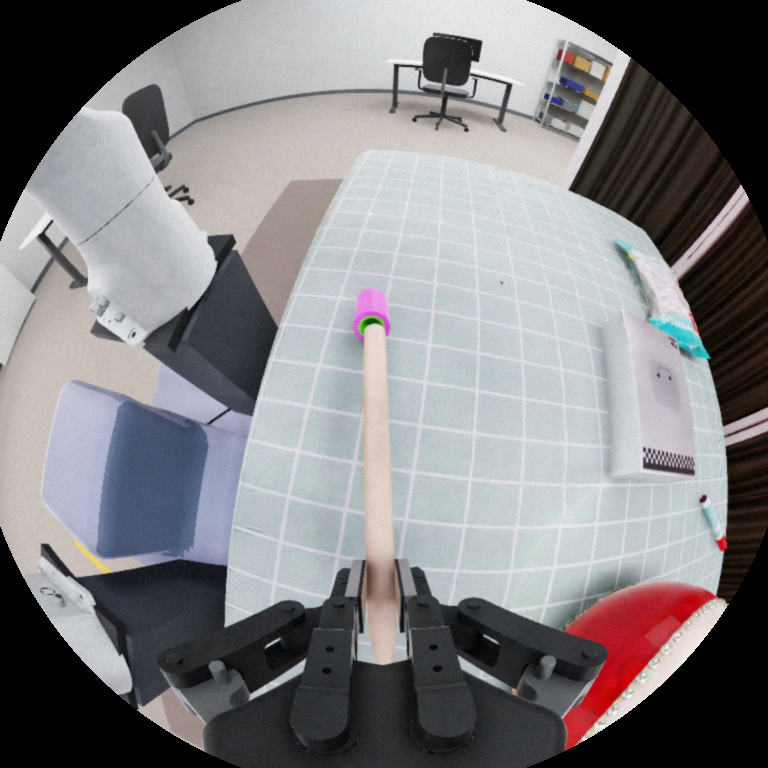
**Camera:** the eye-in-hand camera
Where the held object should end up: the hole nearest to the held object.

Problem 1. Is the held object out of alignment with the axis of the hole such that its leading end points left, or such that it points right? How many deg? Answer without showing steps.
left, 0.1°

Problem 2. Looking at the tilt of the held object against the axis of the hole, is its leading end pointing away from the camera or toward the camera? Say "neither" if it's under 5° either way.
toward

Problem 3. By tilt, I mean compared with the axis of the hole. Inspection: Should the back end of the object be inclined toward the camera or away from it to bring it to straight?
The back end should be inclined 20.5° toward the camera.

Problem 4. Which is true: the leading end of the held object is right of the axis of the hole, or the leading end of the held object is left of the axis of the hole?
right

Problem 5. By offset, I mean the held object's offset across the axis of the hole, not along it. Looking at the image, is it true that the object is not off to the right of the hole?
No

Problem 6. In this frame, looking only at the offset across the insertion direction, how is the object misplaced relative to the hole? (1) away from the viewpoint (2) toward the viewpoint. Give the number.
2
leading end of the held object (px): (374, 328)
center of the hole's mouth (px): (371, 327)
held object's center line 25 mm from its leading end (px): (375, 356)
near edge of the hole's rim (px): (371, 318)
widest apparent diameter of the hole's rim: 22 px
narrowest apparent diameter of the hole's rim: 19 px
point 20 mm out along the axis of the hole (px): (371, 341)
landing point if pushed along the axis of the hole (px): (374, 325)
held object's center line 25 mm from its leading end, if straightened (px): (375, 347)
